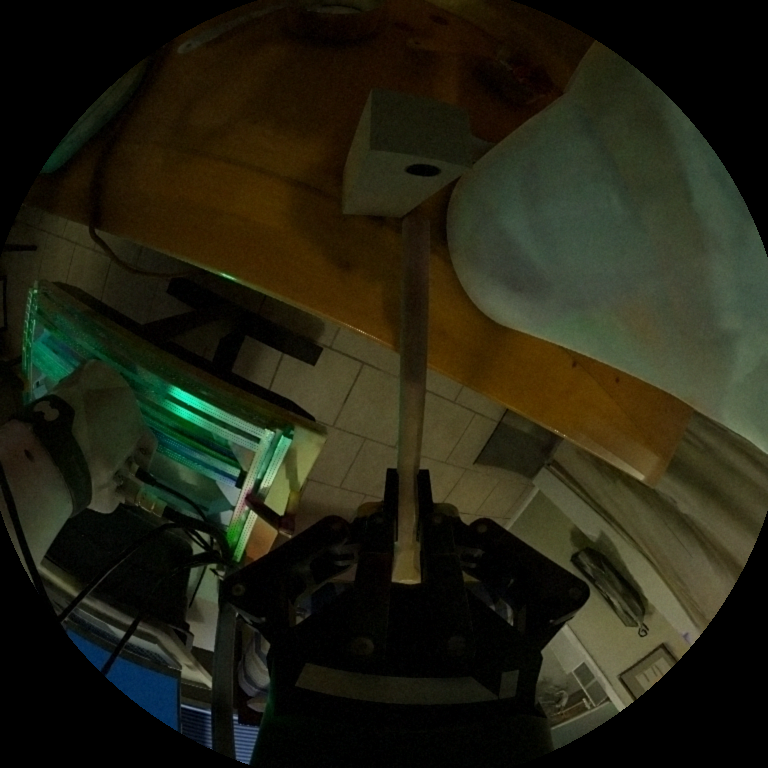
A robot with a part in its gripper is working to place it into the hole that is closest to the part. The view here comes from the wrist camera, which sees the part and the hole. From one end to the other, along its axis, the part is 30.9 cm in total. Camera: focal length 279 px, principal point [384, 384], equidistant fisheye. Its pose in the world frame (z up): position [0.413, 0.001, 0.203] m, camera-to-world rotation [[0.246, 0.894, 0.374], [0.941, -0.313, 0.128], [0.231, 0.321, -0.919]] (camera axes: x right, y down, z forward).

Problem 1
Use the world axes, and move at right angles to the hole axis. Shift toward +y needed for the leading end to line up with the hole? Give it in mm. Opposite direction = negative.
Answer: 3.5
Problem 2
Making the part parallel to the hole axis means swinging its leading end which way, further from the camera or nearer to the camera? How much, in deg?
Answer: 0°
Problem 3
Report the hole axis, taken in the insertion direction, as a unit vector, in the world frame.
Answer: [-0.96, 0.27, 0.00]
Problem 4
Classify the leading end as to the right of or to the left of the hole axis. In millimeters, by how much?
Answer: 2.9 mm left
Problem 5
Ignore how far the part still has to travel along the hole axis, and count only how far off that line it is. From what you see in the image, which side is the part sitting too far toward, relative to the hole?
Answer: The left
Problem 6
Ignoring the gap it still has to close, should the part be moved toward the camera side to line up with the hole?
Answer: No
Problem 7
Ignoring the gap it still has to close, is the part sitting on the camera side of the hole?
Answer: Yes
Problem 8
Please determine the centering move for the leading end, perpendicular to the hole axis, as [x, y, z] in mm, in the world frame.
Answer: [1.0, 3.5, -1.3]
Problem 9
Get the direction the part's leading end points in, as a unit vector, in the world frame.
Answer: [-0.97, 0.25, -0.01]
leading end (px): [416, 216]
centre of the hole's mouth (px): [422, 170]
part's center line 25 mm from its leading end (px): [416, 272]
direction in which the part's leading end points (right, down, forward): [0.00, -0.95, -0.32]
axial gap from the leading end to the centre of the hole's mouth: 23.8 mm
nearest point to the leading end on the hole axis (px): [423, 218]
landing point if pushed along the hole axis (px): [416, 168]
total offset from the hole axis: 3.8 mm
